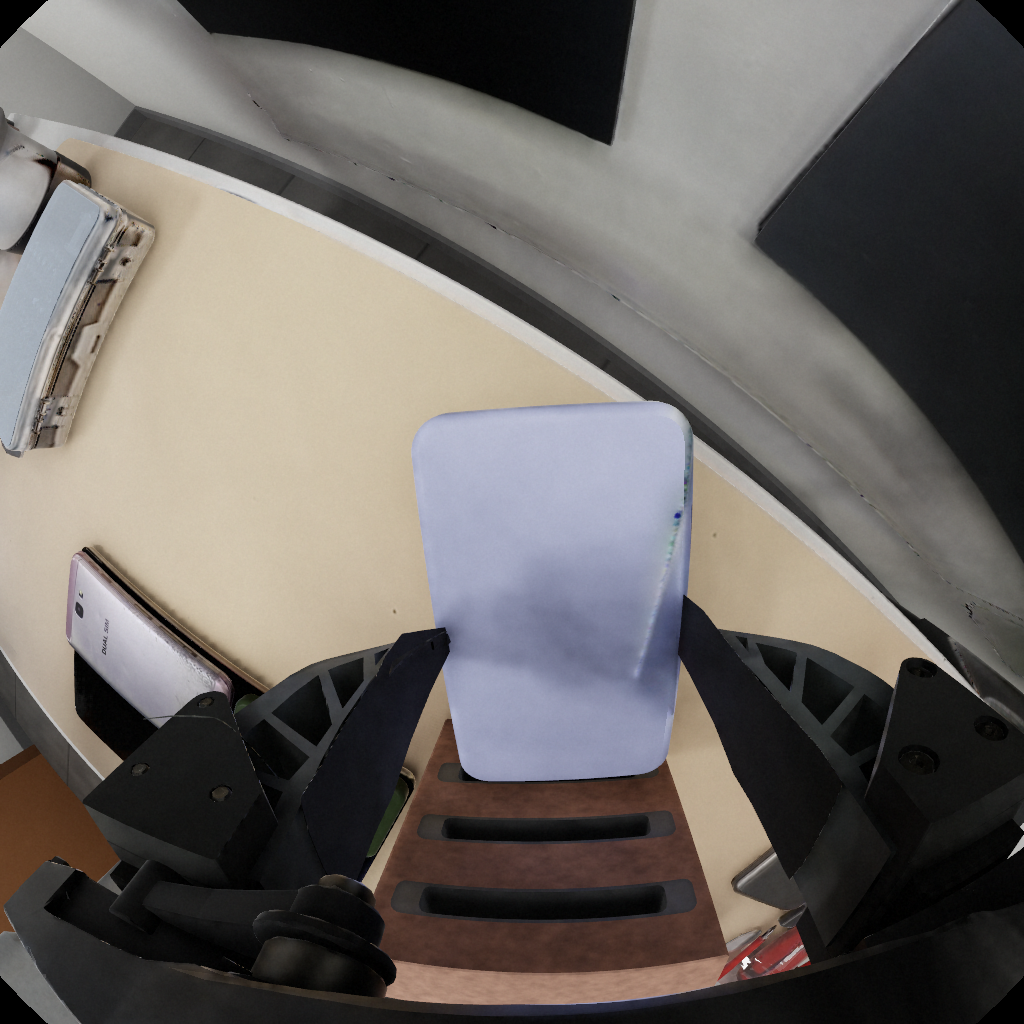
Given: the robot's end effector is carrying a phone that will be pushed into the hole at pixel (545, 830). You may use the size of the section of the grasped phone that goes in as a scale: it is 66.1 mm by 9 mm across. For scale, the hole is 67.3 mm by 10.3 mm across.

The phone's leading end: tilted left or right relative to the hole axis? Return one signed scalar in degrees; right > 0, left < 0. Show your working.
Leading end at (564, 773)
50 mm back along its center line: (561, 649)
If it were straight, that would be at (561, 635)
The difference has a component of 0.8 px left
At about 3.59 px/mm, that's 0.8 / 3.59 = 0.2 mm
Its back end leans asin(0.2 / 50) = 0° that way
Answer: 0

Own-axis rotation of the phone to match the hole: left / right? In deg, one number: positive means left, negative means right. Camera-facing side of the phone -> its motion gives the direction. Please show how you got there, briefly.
Across its leading end, its midline runs from (476, 774) to (651, 766)
Matched to the hole, that would run from (476, 773) to (652, 767)
So it's rolled about 1° right
Answer: 1

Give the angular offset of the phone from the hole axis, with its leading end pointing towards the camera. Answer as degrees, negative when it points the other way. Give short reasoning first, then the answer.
Leading end at (564, 773)
50 mm back along its center line: (561, 649)
If it were straight, that would be at (561, 635)
The difference has a component of 11.7 px closer to the camera
At about 1.36 px/mm, that's 11.7 / 1.36 = 8.6 mm
Its back end leans asin(8.6 / 50) = 10° that way, so its leading end points farther from the camera
Answer: -10

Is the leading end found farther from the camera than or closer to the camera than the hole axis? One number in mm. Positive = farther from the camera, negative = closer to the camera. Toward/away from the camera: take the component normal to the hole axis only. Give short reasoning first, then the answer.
Leading end at (564, 773), hole at (545, 830)
Gap along the axis ≈ 14.9 mm
Pushed straight in, it lands at (564, 805)
Its miss has a component of 24.4 px farther from the camera
Scale that way ≈ 1.95 px/mm
Offset = 24.4 / 1.95 = 12.5 mm
Answer: 12.5
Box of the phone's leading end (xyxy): [477, 759, 652, 784]
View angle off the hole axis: 45 degrees
